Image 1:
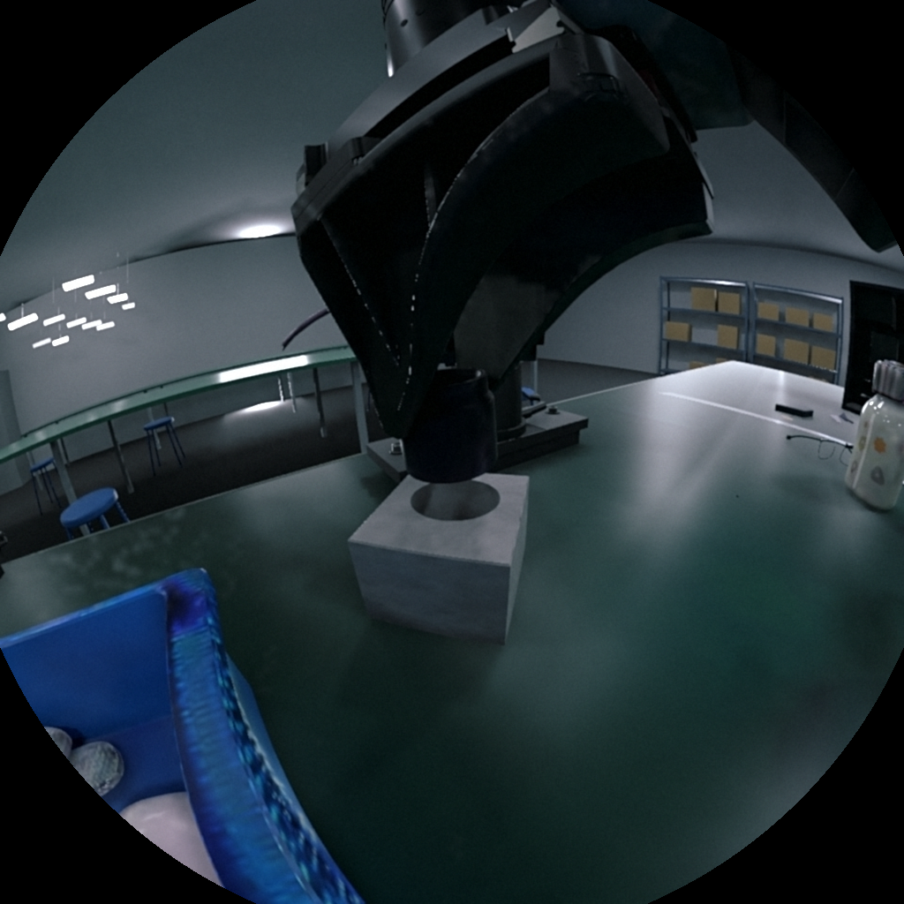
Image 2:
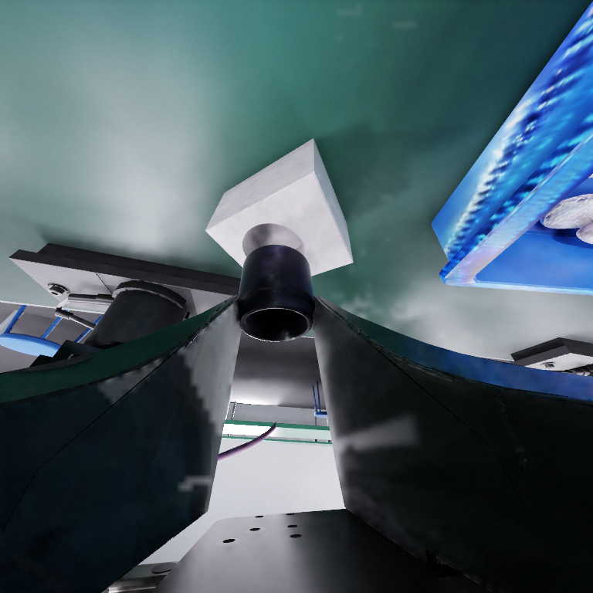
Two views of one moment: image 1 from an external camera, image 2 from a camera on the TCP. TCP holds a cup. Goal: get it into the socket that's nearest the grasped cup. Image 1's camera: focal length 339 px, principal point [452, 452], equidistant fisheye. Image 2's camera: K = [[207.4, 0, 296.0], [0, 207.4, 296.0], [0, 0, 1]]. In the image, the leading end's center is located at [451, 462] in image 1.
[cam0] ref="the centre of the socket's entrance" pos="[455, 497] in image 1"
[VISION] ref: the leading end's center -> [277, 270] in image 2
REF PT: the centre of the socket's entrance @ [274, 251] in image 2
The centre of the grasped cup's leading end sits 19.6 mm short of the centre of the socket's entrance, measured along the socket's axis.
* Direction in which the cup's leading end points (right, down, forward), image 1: [0.12, 0.90, 0.42]
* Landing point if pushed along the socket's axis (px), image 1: [453, 503]

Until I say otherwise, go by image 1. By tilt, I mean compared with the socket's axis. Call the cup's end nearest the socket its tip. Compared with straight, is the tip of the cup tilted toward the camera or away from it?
The tip is tilted 4° away from the camera.

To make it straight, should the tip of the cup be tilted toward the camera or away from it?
The tip should be tilted 4° toward the camera.
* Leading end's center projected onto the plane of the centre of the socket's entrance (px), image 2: [280, 247]
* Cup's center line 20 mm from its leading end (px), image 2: [277, 298]
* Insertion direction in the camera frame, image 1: [0.05, 0.93, 0.36]

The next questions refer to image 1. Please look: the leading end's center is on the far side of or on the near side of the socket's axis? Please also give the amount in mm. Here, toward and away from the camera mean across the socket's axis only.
Near side, 5 mm

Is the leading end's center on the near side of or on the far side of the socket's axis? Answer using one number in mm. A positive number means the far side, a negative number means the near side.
-5
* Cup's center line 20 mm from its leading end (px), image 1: [445, 416]

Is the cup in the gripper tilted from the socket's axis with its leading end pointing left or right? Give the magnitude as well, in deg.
Right, 4°
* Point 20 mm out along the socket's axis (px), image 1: [452, 456]
